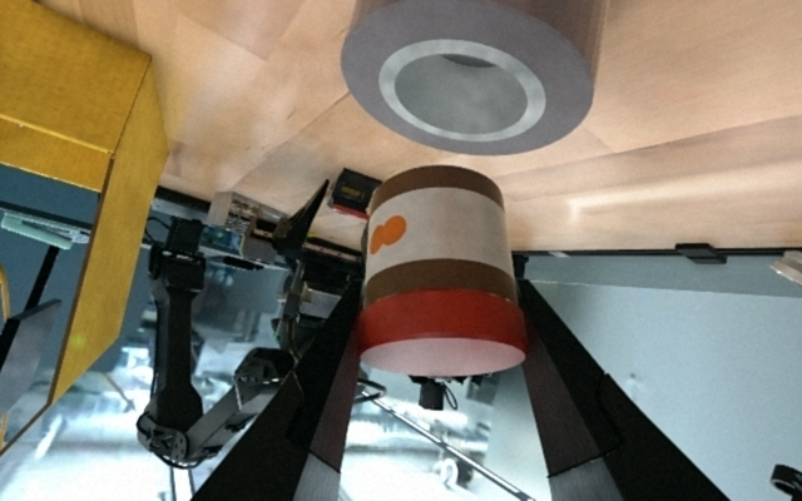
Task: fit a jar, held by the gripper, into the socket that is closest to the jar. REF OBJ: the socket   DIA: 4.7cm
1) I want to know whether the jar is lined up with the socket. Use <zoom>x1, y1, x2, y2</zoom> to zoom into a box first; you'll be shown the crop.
<zoom>240, 0, 700, 460</zoom>
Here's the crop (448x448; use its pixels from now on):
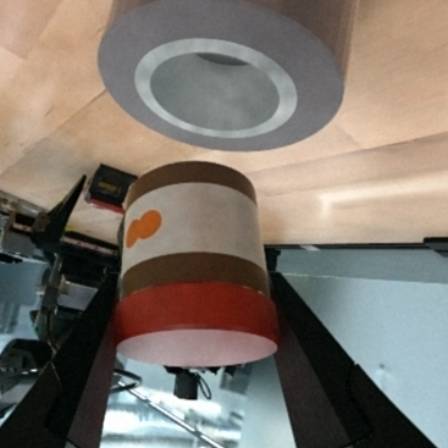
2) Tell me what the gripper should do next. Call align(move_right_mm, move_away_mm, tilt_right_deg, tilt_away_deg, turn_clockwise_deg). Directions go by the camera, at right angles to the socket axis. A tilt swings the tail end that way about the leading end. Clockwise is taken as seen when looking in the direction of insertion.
align(-0.3, 0.0, -12, 19, 0)
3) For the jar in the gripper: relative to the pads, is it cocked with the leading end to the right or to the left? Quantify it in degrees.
0.4° left
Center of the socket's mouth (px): (212, 97)
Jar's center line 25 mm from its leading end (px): (192, 264)
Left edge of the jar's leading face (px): (128, 196)
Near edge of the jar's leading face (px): (194, 156)
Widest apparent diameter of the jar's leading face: 125 px
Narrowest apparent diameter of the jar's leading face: 74 px
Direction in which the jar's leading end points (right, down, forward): [0.02, -0.88, 0.48]
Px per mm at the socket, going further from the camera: 1.6
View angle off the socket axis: 58.0°
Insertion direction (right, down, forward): [0.23, -0.96, 0.16]
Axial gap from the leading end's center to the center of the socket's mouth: 39 mm
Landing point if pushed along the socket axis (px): (213, 98)
